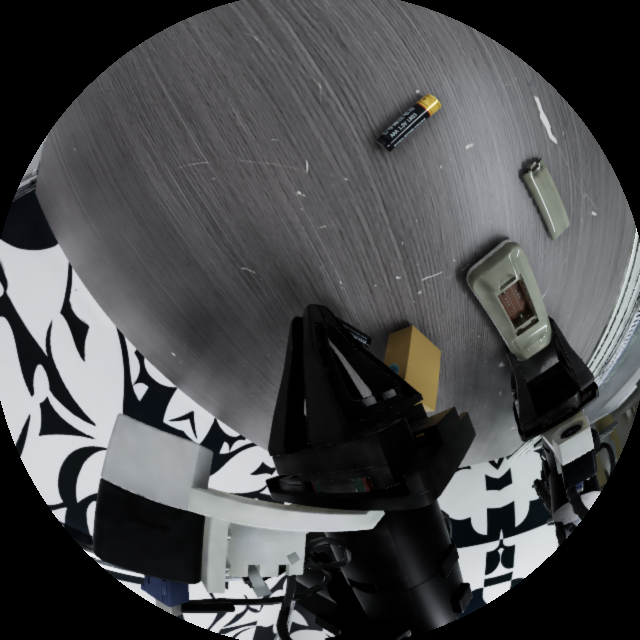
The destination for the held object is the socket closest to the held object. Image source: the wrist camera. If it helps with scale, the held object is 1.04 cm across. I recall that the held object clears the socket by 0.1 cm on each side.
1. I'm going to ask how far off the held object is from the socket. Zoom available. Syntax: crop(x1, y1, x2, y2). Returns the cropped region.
crop(340, 310, 440, 410)
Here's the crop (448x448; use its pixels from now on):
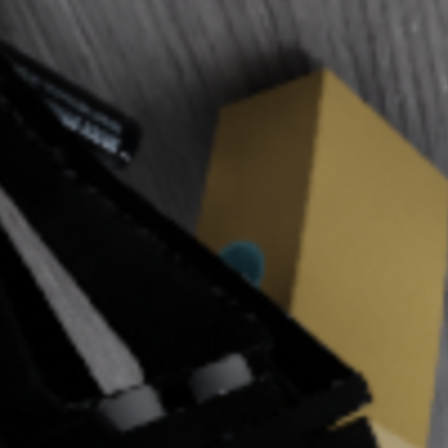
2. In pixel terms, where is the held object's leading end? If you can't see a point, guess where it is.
[121, 146]
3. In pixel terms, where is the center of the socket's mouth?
[230, 279]
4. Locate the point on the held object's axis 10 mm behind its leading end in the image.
[76, 120]
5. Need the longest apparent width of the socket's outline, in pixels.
74
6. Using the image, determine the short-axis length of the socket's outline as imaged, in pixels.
47
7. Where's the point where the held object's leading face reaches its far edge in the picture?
[105, 136]
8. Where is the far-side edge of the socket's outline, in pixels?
[212, 265]
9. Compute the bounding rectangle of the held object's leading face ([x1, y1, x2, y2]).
[98, 116, 144, 175]
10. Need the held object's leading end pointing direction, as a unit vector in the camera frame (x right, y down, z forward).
[0.80, 0.45, 0.40]
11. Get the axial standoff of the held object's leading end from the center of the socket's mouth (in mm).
26.7
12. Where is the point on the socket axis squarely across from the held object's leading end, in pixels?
[119, 206]
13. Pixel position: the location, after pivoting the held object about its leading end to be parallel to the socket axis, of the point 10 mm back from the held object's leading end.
[76, 114]
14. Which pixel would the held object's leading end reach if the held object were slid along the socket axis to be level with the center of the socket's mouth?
[227, 221]
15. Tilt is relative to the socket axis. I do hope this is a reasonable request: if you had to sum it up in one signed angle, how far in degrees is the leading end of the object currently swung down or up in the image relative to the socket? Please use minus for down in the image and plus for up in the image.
+4°
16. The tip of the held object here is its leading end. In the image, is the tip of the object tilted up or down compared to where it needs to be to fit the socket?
up
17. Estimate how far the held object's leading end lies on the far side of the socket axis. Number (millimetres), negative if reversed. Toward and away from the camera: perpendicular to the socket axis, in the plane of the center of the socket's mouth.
9.6
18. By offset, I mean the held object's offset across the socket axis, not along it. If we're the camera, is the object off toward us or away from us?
away from us
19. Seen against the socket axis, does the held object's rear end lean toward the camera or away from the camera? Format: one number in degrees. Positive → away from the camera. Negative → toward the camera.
-5
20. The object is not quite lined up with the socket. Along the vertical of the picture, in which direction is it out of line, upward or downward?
Upward
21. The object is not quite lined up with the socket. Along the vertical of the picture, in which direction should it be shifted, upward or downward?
Downward
